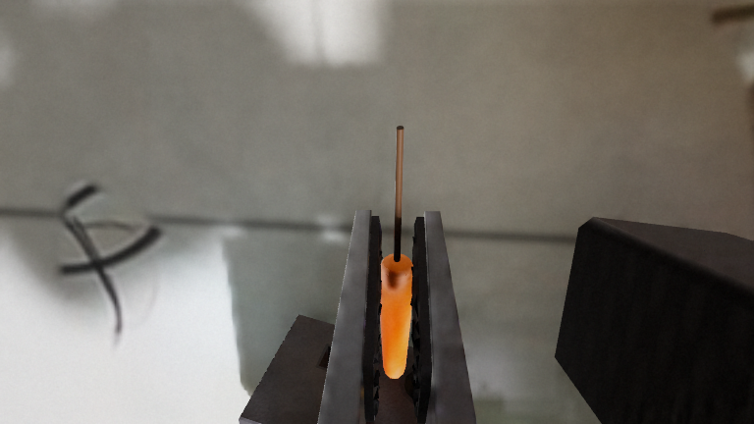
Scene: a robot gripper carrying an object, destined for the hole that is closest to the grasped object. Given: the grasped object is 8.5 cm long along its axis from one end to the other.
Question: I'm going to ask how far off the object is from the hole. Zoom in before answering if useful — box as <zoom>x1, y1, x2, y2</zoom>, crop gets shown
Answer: <zoom>290, 244, 470, 424</zoom>
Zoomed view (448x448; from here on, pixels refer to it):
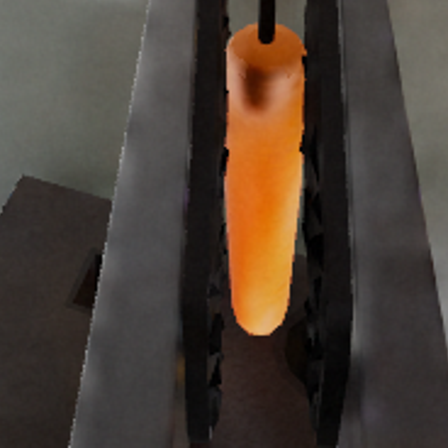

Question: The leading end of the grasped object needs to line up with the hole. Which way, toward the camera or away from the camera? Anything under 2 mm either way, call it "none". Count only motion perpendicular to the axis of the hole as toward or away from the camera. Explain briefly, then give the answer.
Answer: Leading end at [259, 319], hole at [330, 352]
Gap along the axis ≈ 2.5 mm
Pushed straight in, it lands at [257, 331]
Its miss has a component of 5.7 px away from the camera
Scale that way ≈ 6.67 px/mm
Offset = 5.7 / 6.67 = 0.9 mm
Answer: none

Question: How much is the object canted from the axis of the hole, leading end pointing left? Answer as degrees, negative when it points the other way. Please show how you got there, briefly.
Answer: Leading end at [259, 319]
30 mm back along its center line: [263, 149]
If it were straight, that would be at [282, 157]
The difference has a component of 20.3 px left
At about 8.78 px/mm, that's 20.3 / 8.78 = 2.3 mm
Its rear end leans asin(2.3 / 30) = 4° that way, so its leading end points right
Answer: -4

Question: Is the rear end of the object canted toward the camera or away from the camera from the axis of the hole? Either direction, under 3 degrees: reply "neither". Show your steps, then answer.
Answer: If it were straight, the object would be seen about 36° from end-on
It's seen about 38° from end-on
Its rear end leans 38 - 36 = 2° away from the camera, so its leading end points toward the camera
Answer: neither
